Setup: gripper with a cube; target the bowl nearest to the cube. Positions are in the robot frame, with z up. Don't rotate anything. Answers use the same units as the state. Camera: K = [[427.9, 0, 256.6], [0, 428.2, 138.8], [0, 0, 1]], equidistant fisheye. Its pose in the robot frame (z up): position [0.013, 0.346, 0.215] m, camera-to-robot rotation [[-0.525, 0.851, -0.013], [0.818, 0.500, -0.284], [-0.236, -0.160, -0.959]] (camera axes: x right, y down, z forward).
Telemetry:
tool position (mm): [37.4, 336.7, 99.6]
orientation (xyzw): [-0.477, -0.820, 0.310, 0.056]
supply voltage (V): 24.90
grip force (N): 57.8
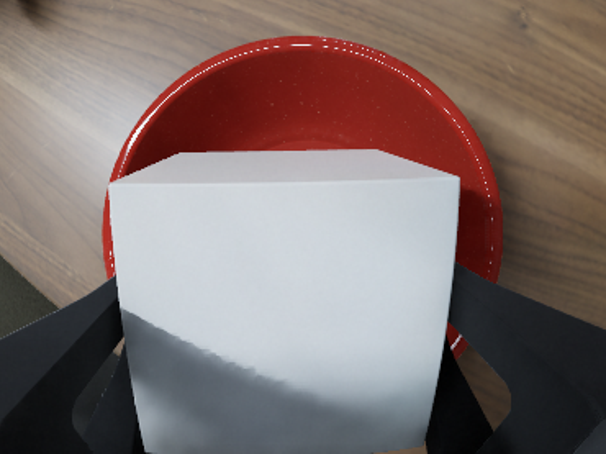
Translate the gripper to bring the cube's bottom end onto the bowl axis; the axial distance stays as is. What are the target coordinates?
[37.2, 336.6, 99.6]
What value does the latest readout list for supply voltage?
24.90 V
